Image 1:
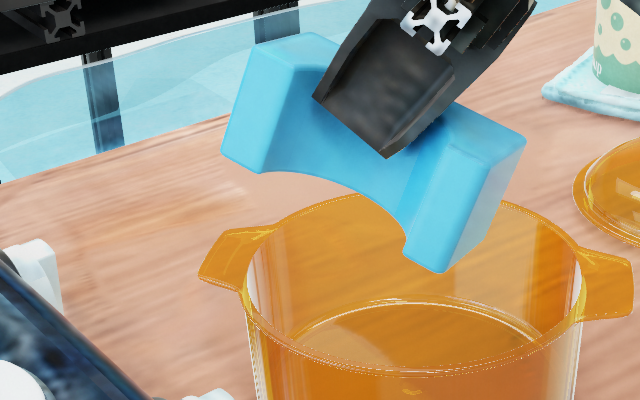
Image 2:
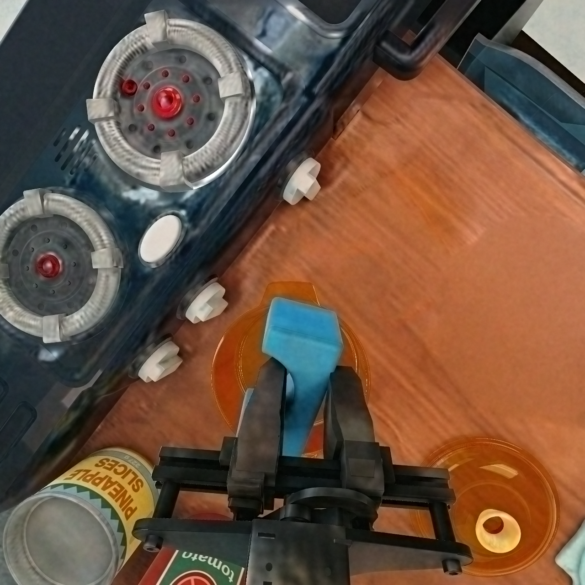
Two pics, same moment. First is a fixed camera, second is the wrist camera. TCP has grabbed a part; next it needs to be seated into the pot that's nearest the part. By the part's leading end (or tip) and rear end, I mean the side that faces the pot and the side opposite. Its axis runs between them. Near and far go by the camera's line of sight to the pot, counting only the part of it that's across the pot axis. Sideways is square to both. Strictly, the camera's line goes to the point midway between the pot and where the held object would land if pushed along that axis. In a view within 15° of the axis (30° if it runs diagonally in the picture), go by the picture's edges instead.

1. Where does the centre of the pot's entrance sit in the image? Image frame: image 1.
(411, 266)

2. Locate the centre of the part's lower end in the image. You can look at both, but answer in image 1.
(351, 197)

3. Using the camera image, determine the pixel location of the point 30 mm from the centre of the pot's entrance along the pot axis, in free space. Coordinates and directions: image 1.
(410, 159)

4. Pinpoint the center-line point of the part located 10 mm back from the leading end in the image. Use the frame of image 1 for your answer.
(364, 162)

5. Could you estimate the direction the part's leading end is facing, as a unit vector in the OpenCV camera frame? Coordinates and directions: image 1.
[-0.31, 0.85, 0.42]

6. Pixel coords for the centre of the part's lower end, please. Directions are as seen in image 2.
(287, 360)

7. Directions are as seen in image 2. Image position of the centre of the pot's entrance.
(288, 380)

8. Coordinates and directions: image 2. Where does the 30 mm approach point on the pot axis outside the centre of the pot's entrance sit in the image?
(280, 398)

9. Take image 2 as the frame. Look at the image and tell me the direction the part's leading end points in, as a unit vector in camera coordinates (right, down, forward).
[0.01, -0.38, 0.92]

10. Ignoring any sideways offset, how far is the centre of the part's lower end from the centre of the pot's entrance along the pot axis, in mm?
18 mm

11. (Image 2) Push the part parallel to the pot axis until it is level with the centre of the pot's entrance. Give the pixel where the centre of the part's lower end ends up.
(292, 352)

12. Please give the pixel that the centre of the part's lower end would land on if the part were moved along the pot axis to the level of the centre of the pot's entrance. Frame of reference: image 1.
(354, 258)

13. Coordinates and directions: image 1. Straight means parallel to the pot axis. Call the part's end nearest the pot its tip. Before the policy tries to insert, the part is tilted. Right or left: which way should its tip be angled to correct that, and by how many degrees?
Right, 21 degrees

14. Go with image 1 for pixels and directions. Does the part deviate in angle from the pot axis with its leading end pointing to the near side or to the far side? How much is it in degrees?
Near side, 2°

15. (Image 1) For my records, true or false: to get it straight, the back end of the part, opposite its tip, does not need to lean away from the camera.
True

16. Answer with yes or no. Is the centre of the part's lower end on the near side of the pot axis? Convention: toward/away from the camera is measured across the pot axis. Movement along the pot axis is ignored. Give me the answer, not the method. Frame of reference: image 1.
No

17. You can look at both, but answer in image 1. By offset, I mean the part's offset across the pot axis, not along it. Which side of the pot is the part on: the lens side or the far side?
the far side

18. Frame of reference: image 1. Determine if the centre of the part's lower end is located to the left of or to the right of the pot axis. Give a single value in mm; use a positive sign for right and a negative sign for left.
-15

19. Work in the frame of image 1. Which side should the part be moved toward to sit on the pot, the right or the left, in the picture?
right
